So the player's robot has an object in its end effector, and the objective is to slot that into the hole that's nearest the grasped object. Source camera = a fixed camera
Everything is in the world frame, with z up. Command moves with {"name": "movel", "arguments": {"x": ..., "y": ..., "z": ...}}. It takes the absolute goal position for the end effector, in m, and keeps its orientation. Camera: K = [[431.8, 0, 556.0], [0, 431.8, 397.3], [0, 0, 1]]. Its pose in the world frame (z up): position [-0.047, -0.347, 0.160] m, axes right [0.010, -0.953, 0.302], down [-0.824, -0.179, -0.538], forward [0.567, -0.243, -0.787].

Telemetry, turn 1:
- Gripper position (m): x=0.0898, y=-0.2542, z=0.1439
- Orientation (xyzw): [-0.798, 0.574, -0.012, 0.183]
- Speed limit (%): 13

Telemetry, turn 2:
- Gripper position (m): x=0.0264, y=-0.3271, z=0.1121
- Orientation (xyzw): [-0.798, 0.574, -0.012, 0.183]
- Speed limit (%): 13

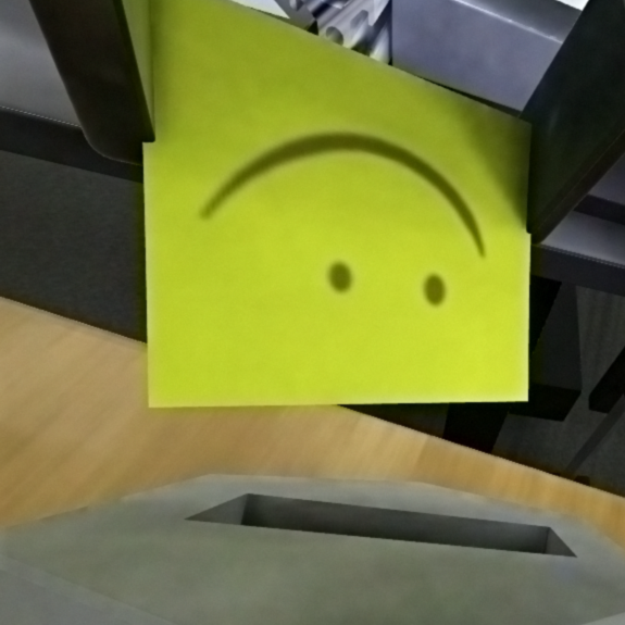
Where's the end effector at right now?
x=0.0264, y=-0.3271, z=0.1121

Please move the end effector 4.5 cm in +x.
{"name": "movel", "arguments": {"x": 0.0714, "y": -0.3271, "z": 0.1121}}
